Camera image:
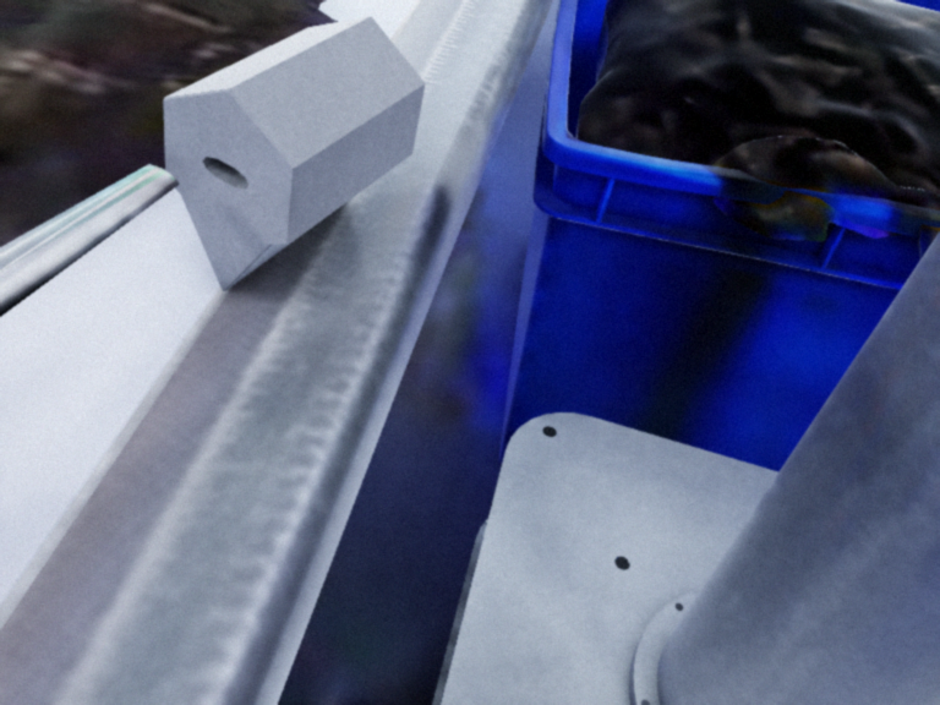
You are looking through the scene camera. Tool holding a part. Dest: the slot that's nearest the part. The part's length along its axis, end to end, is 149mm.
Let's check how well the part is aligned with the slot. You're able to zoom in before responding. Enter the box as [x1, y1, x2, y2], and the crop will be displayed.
[0, 30, 350, 380]
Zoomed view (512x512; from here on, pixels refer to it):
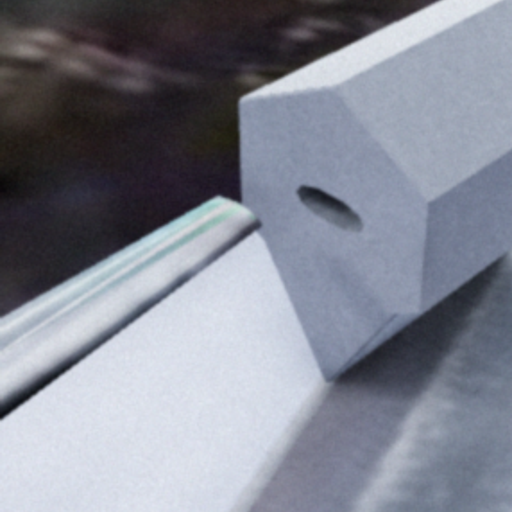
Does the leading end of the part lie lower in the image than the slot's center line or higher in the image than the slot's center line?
higher
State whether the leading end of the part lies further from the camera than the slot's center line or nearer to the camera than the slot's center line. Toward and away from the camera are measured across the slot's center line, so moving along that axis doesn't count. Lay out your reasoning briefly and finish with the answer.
Leading end at [242, 209], slot at [330, 209]
Gap along the axis ≈ 7.3 mm
Pushed straight in, it lands at [283, 186]
Its miss has a component of 27.2 px further from the camera
Scale that way ≈ 4.96 px/mm
Offset = 27.2 / 4.96 = 5.5 mm
=> further
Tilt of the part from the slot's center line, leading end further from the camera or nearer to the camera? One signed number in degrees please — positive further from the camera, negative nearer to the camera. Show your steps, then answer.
Leading end at [242, 209]
30 mm back along its center line: [51, 332]
If it were straight, that would be at [47, 319]
The difference has a component of 4.5 px further from the camera
At about 4.5 px/mm, that's 4.5 / 4.5 = 1.0 mm
Its rear end leans asin(1.0 / 30) = 2° that way, so its leading end points nearer to the camera
=> -2
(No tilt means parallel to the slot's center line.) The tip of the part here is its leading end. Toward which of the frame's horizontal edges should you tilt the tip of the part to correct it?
Toward the bottom edge
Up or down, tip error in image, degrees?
Up 3°
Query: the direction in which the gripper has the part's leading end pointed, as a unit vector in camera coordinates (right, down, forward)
[0.49, -0.58, 0.65]
